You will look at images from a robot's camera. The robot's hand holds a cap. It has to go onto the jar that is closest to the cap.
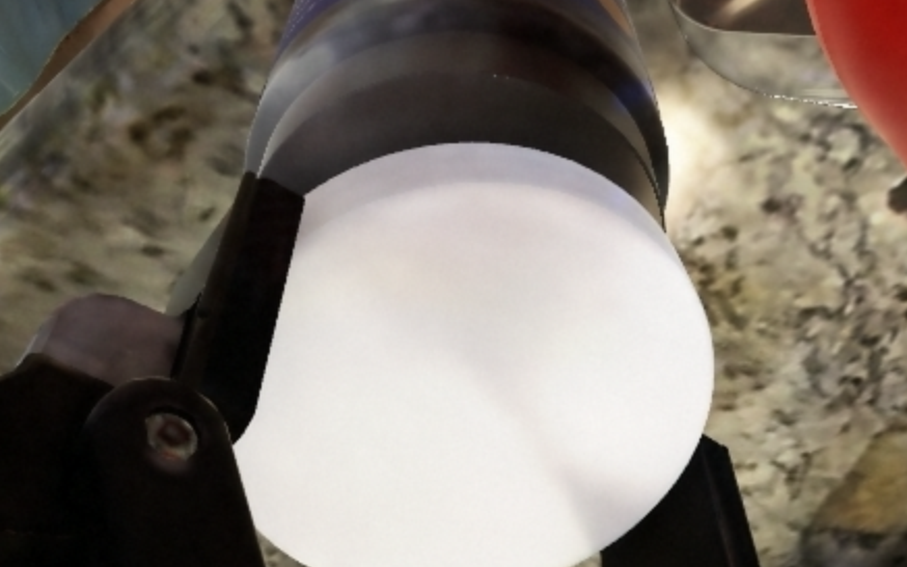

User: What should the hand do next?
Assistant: Tilt the cap's rear end 5° left and 8° to the far side, pivoting on its leading end. Move the cap 10.9 mm to the near side. Then slide it straight on.
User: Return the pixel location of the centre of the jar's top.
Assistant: (455, 260)
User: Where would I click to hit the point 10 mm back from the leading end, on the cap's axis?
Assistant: (465, 408)
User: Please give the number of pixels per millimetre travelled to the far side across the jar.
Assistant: 5.7
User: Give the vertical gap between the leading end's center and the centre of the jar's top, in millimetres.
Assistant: 8.7 mm
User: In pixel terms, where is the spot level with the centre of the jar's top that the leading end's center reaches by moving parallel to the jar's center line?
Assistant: (458, 319)
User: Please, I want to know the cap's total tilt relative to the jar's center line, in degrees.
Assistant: 10°
